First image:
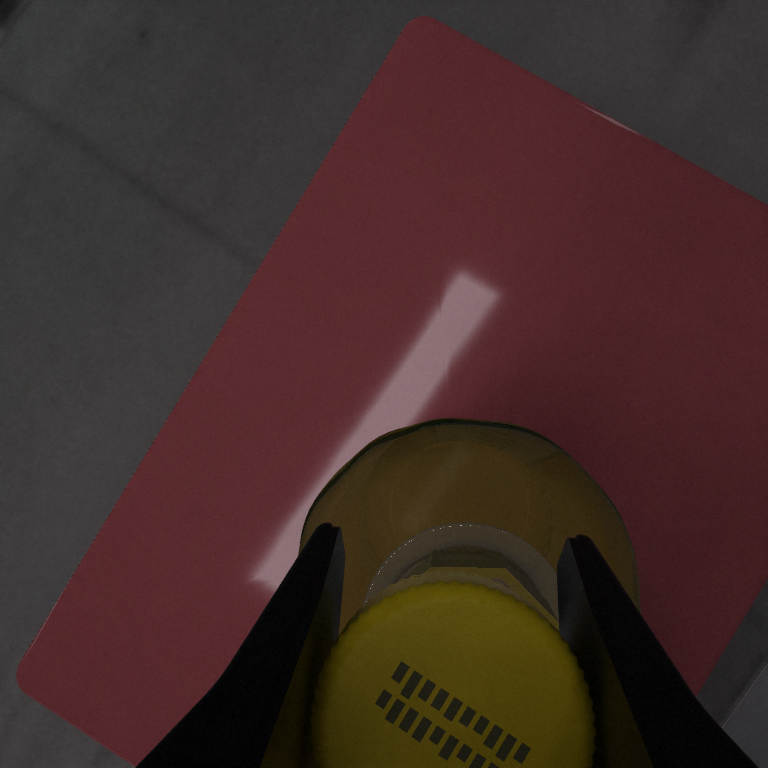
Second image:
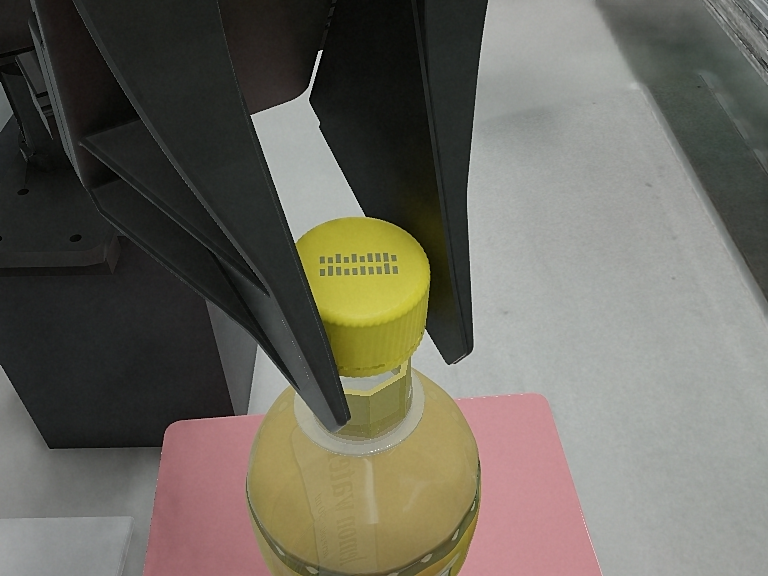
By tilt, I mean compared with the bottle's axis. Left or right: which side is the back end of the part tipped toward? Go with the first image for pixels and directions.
Right
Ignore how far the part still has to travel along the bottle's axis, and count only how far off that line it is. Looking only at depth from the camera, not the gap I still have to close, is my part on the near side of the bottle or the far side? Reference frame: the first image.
It's on the far side.
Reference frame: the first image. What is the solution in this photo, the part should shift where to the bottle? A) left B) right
B
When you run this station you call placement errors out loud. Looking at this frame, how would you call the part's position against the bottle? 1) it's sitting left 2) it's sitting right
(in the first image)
1
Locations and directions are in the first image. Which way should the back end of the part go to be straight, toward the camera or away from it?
Away from the camera, by 6°.
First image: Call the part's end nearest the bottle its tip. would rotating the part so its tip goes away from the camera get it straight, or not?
no
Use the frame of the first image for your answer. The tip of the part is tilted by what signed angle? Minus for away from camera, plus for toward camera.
-6°
